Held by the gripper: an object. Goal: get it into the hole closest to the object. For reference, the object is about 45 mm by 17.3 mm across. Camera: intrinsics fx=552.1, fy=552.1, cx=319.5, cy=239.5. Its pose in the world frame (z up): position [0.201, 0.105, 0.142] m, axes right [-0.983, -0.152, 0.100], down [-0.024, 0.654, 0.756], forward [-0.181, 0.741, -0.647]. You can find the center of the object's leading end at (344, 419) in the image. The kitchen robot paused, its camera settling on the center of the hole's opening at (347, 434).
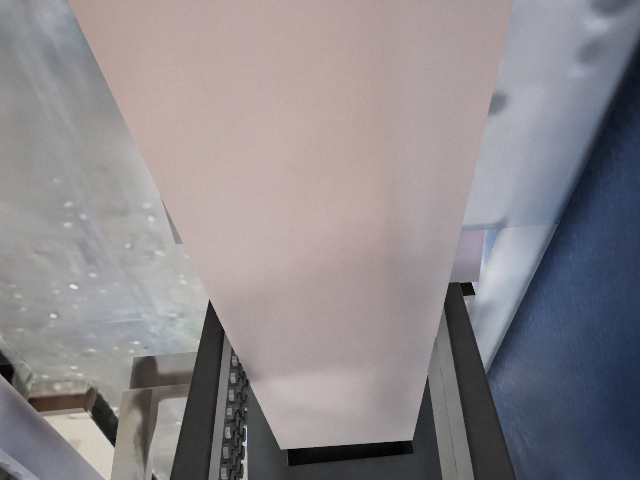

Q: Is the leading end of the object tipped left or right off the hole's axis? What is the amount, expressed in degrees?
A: right, 4°
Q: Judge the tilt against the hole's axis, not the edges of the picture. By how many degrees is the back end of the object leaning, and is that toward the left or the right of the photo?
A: 4°, toward the left.
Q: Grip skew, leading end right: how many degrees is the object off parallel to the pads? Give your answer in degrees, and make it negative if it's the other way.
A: 0
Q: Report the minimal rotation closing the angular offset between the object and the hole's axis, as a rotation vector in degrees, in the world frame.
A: [5, 1, -5]
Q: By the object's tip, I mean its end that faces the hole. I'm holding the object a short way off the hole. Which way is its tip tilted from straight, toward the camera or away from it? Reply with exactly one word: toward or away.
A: away
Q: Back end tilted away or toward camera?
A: toward
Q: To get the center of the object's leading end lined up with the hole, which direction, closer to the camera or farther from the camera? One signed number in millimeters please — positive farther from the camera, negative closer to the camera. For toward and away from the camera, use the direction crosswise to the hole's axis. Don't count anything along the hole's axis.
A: 0.5
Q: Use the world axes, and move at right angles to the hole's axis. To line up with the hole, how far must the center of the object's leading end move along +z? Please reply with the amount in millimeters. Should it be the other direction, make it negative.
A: 0.0
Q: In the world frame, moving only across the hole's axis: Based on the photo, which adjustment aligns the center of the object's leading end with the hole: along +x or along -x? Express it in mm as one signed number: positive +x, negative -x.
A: -1.8
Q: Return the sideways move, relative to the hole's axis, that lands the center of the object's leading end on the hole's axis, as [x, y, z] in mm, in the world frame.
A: [-1.8, -0.3, 0.0]
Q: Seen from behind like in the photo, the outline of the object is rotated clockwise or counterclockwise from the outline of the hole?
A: clockwise
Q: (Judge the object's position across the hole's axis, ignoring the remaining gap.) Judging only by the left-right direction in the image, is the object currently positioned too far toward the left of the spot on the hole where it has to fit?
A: Yes
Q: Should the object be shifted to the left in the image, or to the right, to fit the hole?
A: It should be shifted to the right.
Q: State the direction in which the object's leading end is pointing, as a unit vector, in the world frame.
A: [-0.23, 0.97, -0.08]
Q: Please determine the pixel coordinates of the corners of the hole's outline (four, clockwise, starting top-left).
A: (284, 417), (403, 405), (413, 453), (287, 466)
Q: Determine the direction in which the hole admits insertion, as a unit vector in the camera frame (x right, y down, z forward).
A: [0.00, 0.65, 0.76]
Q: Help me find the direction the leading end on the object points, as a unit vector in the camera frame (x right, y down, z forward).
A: [0.07, 0.58, 0.81]
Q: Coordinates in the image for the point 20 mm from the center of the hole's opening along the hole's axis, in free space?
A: (350, 412)
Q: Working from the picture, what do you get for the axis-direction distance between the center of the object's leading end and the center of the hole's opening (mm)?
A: 14.8 mm
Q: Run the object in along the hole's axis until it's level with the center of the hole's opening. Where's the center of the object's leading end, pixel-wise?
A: (342, 435)
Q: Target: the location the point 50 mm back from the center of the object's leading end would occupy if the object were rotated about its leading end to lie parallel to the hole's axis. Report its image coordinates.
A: (351, 347)
